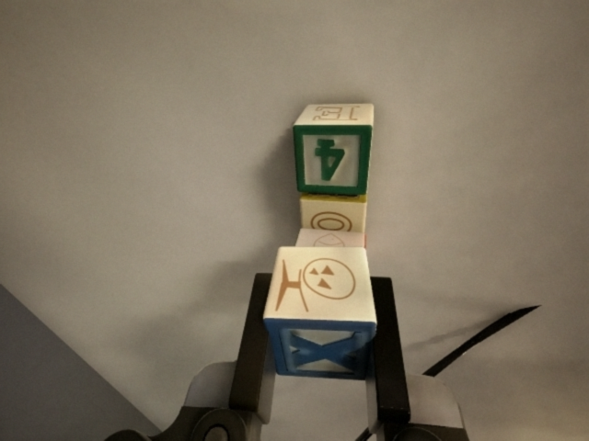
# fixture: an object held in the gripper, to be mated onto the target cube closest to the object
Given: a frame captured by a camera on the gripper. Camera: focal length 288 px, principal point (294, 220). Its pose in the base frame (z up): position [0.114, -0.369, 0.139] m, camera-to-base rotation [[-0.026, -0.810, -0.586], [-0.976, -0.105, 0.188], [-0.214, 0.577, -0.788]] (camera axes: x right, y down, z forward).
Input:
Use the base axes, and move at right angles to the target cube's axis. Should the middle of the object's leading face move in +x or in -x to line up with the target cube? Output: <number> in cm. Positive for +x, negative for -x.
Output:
0.47
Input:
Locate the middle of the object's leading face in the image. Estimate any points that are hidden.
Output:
(322, 275)
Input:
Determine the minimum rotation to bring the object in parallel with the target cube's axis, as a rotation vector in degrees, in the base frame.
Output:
[-6, -1, 0]
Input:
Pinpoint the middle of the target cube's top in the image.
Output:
(332, 215)
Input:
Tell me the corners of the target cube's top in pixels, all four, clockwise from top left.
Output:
(298, 198), (367, 201), (364, 231), (300, 226)
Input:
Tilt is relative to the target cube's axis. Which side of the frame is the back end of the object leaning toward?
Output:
Right
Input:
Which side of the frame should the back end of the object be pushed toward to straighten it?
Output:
Left
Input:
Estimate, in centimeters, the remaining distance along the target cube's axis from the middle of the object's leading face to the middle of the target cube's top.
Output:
3.31 cm
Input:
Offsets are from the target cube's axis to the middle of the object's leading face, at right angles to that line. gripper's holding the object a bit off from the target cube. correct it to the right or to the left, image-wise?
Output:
to the left
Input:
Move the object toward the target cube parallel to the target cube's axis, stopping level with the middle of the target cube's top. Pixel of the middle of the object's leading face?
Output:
(332, 223)
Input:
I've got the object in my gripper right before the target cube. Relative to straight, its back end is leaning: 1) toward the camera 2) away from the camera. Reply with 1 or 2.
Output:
1
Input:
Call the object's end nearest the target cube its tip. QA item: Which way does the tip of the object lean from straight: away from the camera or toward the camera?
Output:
The tip leans 1.7° away from the camera.
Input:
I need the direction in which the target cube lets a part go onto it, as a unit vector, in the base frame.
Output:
[0.00, 0.00, -1.00]
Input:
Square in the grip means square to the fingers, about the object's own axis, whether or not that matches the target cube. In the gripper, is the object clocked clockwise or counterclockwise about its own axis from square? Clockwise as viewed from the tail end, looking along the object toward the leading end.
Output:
counterclockwise
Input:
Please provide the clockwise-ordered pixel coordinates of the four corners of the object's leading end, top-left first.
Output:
(278, 245), (365, 245), (362, 302), (286, 300)
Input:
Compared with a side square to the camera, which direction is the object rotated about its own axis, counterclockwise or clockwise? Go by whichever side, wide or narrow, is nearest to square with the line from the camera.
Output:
counterclockwise
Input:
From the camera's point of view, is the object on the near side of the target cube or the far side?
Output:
The far side.
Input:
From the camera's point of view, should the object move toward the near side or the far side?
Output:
Toward the near side.
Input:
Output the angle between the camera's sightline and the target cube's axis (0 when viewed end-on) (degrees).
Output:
34.9
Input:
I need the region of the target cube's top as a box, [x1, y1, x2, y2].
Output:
[298, 198, 367, 231]
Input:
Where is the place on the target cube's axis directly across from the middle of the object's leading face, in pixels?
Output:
(321, 266)
